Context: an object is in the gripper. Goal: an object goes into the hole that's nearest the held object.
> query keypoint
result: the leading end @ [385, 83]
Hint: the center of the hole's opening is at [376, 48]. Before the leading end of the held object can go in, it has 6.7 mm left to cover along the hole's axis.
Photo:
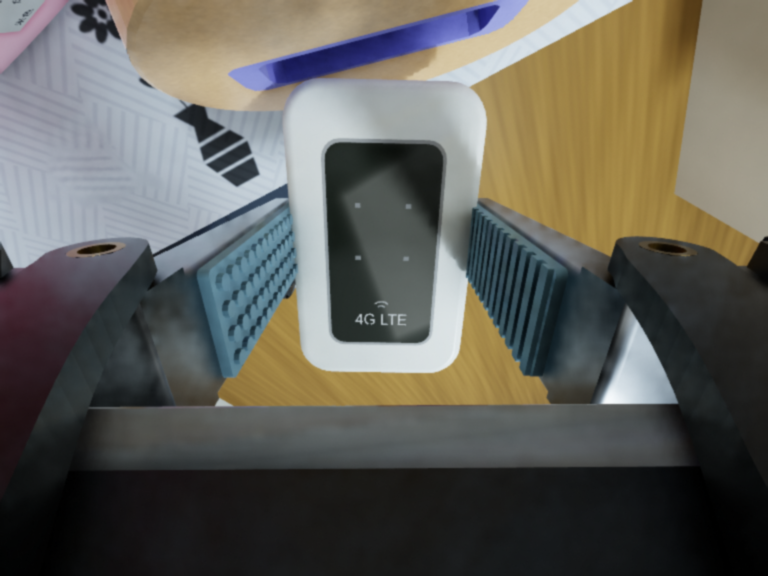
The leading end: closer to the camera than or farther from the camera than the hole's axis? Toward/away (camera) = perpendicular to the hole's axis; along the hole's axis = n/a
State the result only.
farther
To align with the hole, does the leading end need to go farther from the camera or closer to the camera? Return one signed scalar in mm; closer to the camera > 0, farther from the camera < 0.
6
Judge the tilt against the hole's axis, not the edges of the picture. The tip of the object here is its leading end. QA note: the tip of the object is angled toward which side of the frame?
Right
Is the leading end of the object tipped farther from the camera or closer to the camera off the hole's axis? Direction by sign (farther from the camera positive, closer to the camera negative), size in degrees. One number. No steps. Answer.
-1
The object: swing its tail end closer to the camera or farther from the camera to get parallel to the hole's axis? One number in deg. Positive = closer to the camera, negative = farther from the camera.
1
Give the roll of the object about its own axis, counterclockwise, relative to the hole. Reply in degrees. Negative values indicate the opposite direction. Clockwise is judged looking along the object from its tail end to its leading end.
2
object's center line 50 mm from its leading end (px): [382, 255]
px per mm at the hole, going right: 3.9
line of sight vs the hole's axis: 74 degrees
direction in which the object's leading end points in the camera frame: [0.02, -0.93, -0.36]
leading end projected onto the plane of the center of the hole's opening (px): [380, 55]
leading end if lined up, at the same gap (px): [382, 78]
